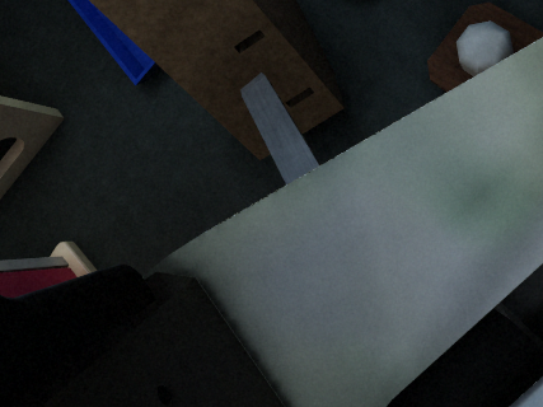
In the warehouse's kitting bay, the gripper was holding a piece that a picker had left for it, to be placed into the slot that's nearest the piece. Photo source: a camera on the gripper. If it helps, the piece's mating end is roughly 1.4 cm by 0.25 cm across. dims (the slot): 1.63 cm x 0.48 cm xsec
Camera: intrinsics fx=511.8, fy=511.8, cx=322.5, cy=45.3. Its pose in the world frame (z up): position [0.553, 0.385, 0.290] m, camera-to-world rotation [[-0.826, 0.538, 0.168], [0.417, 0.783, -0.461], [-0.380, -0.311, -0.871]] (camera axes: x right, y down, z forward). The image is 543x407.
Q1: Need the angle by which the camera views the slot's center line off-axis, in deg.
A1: 29.8
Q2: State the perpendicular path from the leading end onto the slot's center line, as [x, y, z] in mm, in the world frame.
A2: [-1.5, -0.9, 1.5]
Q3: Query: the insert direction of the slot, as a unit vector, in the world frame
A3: [0.00, -0.85, -0.53]
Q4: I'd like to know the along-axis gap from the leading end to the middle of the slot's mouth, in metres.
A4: 0.0323
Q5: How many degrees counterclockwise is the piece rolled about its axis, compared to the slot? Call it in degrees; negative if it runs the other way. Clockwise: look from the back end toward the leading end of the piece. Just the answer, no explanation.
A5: 0.1
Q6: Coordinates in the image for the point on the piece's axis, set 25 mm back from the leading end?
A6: (268, 112)
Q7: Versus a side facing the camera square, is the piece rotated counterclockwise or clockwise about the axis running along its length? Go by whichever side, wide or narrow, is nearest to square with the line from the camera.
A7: counterclockwise
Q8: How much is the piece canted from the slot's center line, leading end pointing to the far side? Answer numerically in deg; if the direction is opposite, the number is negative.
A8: 0.5
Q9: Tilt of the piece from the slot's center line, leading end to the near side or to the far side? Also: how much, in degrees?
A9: 0.5° to the far side
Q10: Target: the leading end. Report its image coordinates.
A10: (251, 81)
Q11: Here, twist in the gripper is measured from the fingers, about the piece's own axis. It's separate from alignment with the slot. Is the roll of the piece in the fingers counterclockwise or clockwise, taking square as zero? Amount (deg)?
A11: 0.2° counterclockwise
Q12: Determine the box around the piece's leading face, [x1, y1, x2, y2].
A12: [240, 71, 263, 91]
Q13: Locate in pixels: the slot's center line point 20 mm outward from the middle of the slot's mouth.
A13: (250, 62)
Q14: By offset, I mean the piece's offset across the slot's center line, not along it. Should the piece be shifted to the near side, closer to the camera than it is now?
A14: Yes
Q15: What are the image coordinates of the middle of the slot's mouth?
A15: (249, 41)
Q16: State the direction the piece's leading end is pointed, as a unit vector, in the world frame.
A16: [0.21, -0.89, -0.40]
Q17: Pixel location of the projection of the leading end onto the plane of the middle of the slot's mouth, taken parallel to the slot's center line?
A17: (249, 45)
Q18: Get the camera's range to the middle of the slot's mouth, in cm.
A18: 26.1 cm
